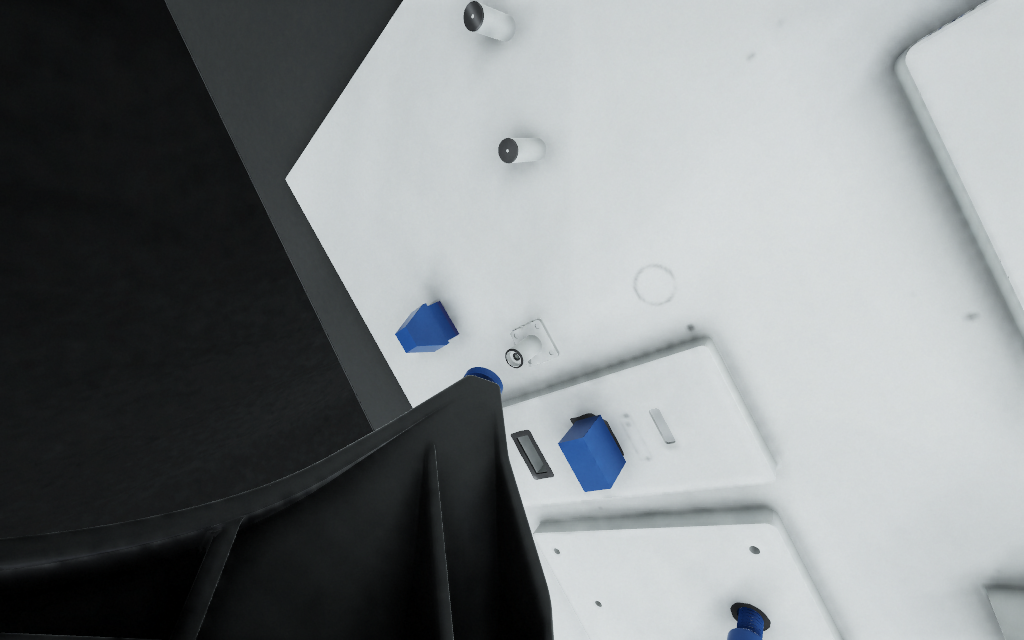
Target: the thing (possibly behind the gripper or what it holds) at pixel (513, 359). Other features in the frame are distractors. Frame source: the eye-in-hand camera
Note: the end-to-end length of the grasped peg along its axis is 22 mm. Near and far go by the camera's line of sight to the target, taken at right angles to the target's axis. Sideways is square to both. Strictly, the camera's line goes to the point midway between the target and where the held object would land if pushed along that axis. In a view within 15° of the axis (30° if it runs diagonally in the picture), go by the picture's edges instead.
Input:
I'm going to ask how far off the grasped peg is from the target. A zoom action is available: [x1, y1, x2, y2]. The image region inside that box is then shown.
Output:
[440, 320, 540, 420]
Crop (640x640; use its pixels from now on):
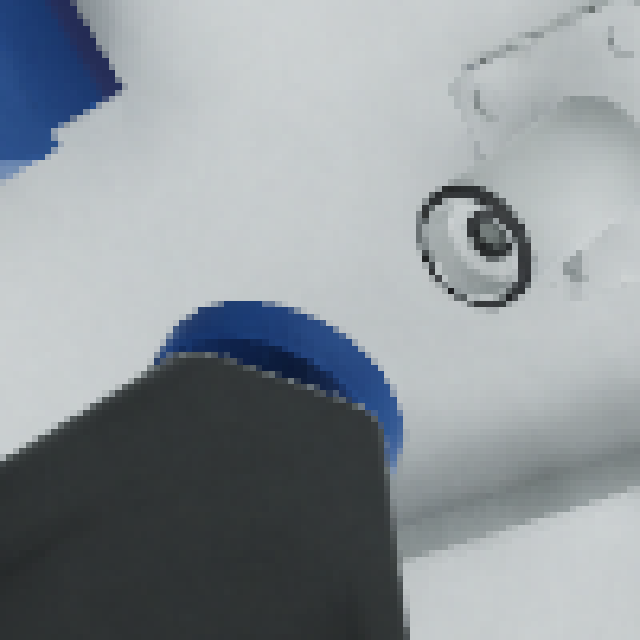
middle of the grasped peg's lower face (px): (283, 397)
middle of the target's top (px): (470, 249)
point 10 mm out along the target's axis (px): (379, 317)
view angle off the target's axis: 42 deg
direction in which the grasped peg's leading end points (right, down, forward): [0.31, -0.54, 0.79]
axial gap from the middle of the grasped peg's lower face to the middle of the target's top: 20.2 mm
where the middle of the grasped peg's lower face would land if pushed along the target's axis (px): (476, 253)
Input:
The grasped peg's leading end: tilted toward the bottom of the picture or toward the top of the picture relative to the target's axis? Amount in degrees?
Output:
18 deg up
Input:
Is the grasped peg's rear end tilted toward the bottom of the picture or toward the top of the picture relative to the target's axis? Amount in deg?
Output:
18 deg down
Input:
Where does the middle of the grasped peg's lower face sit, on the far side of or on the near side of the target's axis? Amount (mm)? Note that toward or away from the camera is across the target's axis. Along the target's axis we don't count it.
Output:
0.2 mm to the near side
